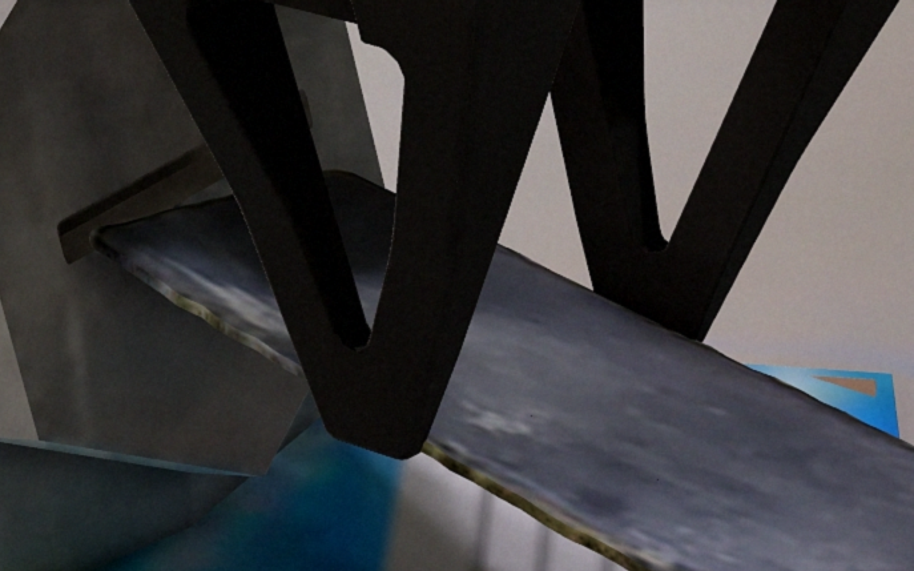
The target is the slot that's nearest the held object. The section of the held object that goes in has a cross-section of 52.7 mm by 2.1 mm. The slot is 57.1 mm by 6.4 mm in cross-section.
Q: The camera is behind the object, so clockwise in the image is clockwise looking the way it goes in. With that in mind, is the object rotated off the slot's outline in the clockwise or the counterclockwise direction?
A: It's rotated off in the clockwise direction.
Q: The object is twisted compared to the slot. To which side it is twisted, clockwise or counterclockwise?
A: Clockwise
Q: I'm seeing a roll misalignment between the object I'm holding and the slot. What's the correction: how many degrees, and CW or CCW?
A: 9° CCW
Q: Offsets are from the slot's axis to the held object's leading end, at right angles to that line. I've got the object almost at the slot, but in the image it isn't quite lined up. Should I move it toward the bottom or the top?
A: top
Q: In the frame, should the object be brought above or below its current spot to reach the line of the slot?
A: Above
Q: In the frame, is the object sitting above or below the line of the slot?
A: Below
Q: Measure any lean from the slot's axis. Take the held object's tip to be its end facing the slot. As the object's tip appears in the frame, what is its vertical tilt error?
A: Tip tilted up
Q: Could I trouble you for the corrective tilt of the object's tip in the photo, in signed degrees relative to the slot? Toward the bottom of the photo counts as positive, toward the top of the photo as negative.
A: +21°
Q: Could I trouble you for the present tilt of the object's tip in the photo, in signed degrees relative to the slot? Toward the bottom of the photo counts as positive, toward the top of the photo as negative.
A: -21°
